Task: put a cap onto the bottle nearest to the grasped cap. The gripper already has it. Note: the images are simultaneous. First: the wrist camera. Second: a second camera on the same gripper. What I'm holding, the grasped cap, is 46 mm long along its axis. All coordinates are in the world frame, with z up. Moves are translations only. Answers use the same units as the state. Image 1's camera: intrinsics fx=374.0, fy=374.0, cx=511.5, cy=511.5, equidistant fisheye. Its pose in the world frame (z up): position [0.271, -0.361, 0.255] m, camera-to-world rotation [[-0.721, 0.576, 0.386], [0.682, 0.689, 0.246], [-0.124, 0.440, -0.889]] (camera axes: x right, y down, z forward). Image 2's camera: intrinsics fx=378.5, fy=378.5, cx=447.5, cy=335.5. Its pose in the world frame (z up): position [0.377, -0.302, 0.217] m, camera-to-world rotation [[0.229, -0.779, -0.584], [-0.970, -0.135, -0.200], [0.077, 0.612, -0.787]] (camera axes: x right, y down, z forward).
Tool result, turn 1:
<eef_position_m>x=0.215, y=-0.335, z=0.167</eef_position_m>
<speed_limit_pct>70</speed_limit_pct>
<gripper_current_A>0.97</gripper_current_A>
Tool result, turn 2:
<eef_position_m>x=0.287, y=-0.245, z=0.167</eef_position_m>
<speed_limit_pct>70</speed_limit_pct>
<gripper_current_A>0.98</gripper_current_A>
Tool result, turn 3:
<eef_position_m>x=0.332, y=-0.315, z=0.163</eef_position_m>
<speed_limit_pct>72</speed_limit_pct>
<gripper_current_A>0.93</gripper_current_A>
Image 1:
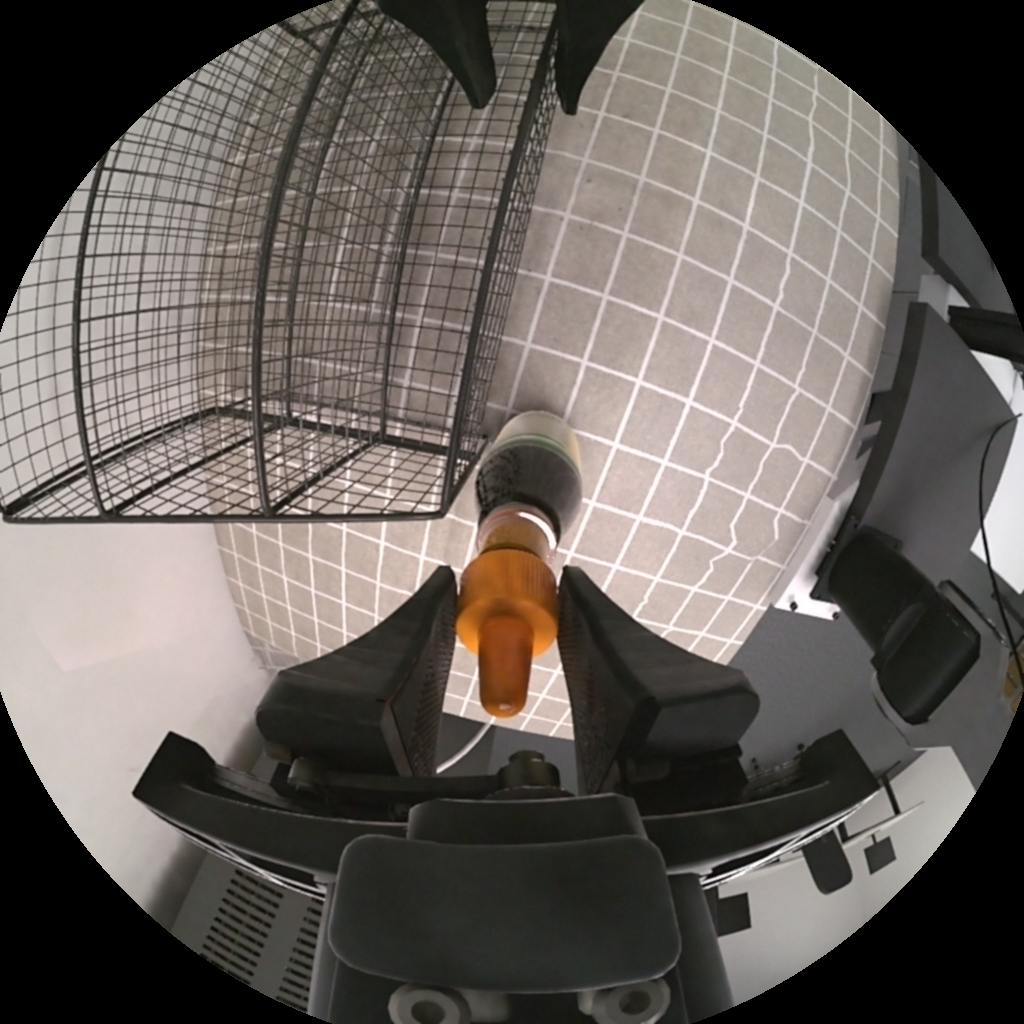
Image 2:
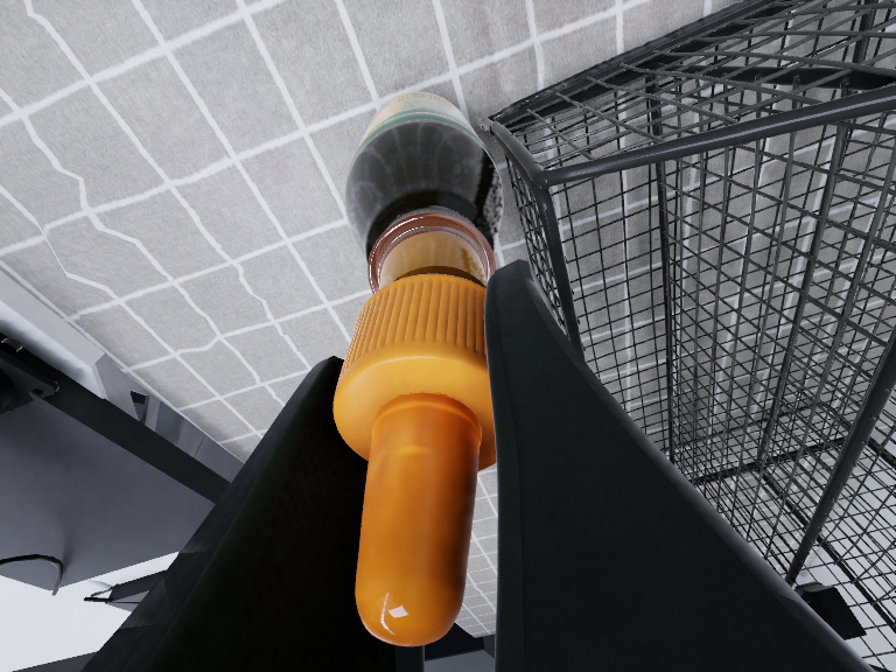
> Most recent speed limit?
72%
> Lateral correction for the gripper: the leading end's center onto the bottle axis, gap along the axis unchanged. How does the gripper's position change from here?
x=0.001, y=0.000, z=0.000
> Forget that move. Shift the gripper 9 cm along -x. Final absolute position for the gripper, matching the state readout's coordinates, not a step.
x=0.242, y=-0.315, z=0.163
